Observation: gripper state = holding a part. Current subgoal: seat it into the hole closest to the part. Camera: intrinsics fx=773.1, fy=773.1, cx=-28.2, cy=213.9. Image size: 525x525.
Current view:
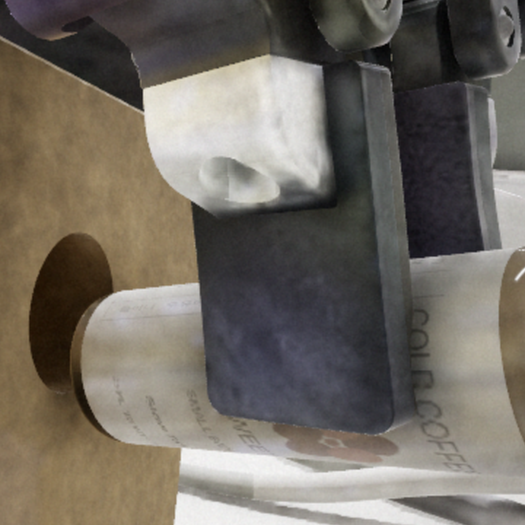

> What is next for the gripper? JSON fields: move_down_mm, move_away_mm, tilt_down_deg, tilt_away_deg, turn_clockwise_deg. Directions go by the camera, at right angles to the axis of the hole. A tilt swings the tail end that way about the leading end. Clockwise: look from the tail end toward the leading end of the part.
{"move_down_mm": -7.2, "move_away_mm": -8.7, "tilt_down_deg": 9, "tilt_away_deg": 16, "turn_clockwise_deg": 0}
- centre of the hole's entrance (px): [74, 312]
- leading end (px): [116, 365]
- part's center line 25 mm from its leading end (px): [252, 364]
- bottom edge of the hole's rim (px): [62, 394]
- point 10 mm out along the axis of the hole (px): [131, 321]
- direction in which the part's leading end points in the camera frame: [-0.61, 0.16, 0.78]
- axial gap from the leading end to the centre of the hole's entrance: 4.0 mm
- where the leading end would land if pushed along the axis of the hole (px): [94, 361]
